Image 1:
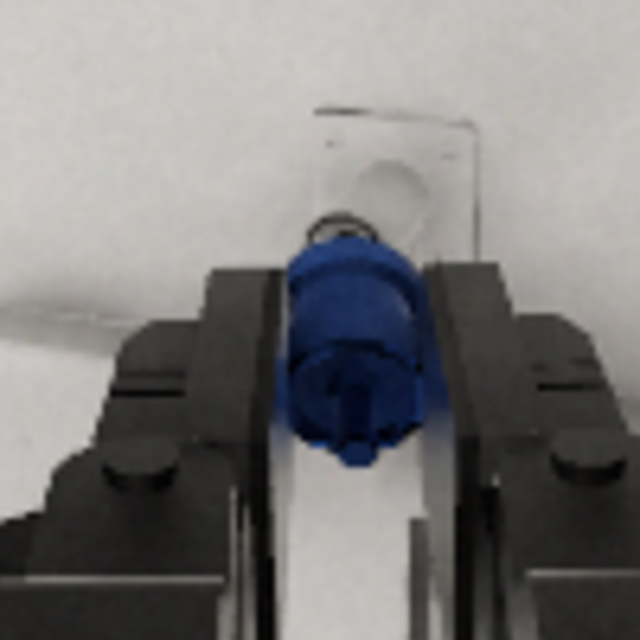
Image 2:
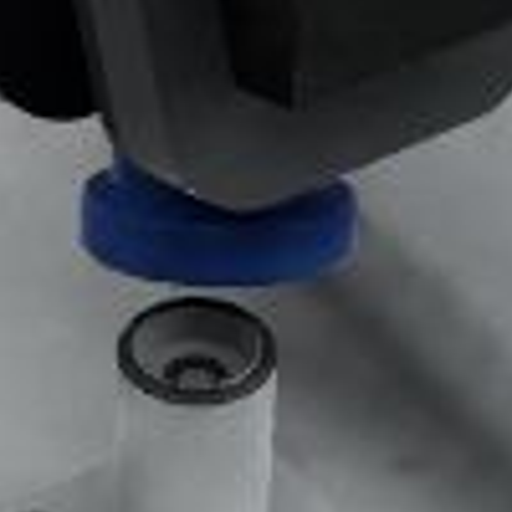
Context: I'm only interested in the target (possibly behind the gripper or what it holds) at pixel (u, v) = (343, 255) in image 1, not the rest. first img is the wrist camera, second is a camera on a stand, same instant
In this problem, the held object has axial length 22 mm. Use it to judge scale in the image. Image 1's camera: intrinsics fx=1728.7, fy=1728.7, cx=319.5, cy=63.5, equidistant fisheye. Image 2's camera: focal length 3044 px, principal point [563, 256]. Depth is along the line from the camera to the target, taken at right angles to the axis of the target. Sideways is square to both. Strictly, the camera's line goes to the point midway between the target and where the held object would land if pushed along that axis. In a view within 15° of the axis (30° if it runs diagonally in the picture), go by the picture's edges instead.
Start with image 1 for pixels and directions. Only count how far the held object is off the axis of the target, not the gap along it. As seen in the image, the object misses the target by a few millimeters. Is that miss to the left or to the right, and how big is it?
To the right, 3.0 mm

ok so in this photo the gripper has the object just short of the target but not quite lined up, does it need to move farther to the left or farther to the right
farther to the left

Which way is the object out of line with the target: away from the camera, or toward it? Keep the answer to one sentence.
It is out of line away from the camera.

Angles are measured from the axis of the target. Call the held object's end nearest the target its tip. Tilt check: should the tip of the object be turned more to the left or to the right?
right
